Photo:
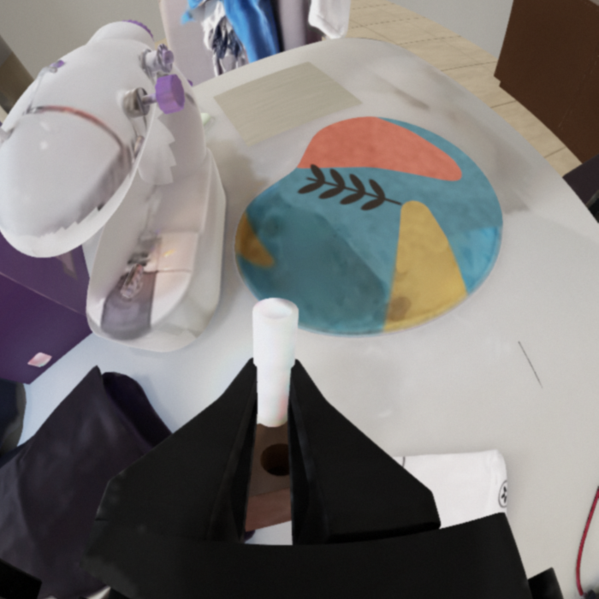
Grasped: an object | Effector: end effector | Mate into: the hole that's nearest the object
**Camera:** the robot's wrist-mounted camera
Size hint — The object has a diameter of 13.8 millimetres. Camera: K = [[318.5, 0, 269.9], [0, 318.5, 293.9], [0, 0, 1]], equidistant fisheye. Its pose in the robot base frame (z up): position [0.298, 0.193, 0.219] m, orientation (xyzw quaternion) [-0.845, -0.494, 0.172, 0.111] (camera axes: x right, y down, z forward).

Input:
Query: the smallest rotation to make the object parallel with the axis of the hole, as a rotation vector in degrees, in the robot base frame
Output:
[-1, -5, 2]
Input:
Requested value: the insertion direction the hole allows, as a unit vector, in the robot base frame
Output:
[0.56, -0.43, -0.71]
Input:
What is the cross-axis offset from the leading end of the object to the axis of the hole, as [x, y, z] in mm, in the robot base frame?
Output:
[1.9, 3.1, -0.4]
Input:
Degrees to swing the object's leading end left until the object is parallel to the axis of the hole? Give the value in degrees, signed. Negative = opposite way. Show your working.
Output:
Leading end at (272, 413)
50 mm back along its center line: (275, 309)
If it were straight, that would be at (271, 302)
The difference has a component of 4.4 px right
At about 3.24 px/mm, that's 4.4 / 3.24 = 1.4 mm
Its tail end leans asin(1.4 / 50) = 2° that way, so its leading end points left
Final answer: -2
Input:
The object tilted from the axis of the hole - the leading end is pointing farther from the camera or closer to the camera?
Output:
farther
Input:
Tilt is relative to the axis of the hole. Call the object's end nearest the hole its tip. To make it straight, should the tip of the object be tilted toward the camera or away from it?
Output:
The tip should be tilted 5° toward the camera.
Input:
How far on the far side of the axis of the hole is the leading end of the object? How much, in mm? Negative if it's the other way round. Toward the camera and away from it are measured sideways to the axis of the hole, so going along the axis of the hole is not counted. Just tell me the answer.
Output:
0.3
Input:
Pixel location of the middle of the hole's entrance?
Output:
(280, 459)
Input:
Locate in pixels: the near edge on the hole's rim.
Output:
(280, 476)
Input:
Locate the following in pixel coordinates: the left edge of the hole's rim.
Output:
(259, 458)
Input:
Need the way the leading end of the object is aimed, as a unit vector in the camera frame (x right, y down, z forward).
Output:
[-0.02, 0.87, 0.50]
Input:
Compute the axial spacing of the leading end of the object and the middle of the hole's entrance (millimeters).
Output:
31.3
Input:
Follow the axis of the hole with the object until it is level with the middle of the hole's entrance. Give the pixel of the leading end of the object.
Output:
(272, 458)
